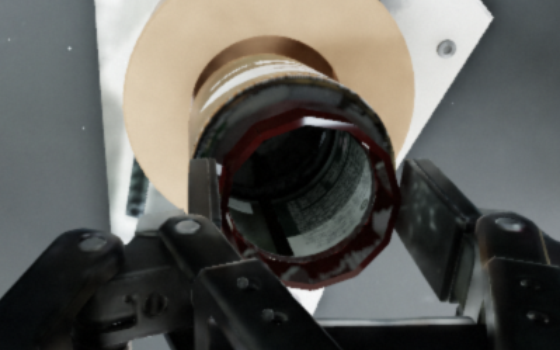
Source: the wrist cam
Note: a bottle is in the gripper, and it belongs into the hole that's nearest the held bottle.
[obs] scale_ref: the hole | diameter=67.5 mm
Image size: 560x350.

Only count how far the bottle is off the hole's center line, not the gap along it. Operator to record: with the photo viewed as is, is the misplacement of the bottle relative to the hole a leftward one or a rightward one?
Leftward
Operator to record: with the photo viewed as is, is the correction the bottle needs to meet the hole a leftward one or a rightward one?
Rightward
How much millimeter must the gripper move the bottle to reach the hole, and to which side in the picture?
3.2 mm to the right
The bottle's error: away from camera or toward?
Away from the camera.
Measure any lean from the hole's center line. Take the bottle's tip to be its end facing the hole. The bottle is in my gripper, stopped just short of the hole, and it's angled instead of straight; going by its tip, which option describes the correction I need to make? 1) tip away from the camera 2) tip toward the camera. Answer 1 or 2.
2
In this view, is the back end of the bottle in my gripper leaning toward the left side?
No
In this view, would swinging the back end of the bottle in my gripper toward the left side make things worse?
No
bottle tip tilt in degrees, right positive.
-6
